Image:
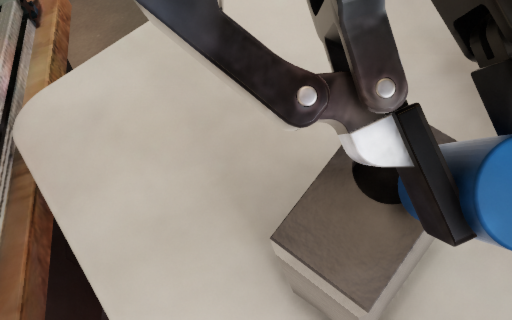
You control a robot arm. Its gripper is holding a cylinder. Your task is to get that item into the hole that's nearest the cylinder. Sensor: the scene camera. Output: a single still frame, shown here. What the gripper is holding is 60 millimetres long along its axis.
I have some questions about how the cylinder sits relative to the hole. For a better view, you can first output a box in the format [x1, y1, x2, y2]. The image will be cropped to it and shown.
[222, 30, 512, 320]
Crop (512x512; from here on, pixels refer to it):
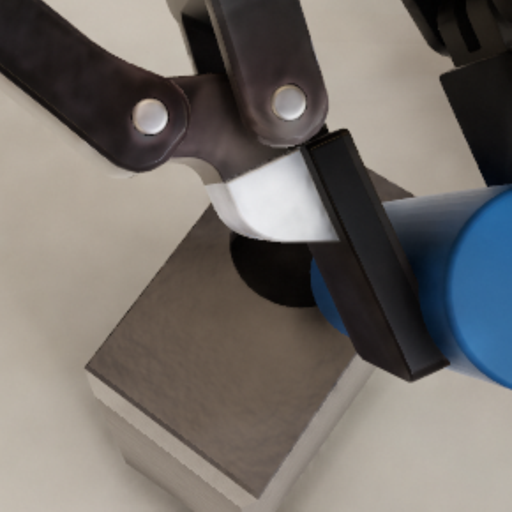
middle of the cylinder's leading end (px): (379,273)
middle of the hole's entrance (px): (297,242)
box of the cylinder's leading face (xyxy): [309, 203, 448, 343]
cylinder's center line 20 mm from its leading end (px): (421,277)
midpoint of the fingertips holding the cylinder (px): (496,318)
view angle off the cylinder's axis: 21 degrees
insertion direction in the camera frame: [0.11, 0.37, 0.92]
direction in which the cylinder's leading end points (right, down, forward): [0.01, 0.02, 1.00]
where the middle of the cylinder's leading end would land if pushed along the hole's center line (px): (367,287)
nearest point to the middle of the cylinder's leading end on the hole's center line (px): (305,226)
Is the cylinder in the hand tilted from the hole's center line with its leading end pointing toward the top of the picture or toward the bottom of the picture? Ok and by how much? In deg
20 degrees up
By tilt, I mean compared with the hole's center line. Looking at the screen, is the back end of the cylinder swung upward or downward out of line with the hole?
downward
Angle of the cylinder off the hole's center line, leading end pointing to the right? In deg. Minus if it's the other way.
-5
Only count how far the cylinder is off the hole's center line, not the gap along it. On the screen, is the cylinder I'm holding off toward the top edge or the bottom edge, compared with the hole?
bottom
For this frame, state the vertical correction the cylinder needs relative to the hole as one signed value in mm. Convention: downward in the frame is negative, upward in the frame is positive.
+11.0 mm
